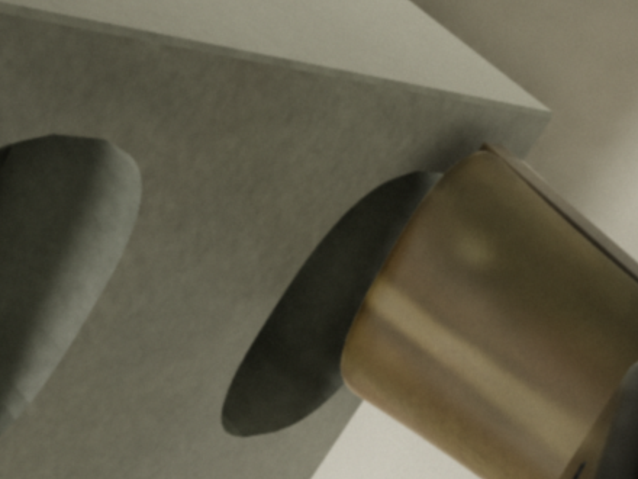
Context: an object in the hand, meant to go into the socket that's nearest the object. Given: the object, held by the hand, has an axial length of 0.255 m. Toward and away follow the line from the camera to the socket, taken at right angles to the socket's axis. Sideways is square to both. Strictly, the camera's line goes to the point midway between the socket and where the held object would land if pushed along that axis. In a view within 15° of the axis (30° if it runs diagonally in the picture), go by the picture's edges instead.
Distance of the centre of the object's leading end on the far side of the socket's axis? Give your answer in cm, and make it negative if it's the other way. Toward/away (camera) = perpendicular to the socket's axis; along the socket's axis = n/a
0.1
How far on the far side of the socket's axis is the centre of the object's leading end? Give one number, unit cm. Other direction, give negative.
0.1
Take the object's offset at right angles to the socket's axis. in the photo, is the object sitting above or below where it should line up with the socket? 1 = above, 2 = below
1
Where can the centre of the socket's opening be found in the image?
(342, 307)
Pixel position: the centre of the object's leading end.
(422, 262)
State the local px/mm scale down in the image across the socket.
8.8
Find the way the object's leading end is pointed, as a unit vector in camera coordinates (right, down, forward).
[-0.70, -0.50, 0.50]
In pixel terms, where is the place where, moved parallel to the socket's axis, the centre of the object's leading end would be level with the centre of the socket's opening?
(403, 245)
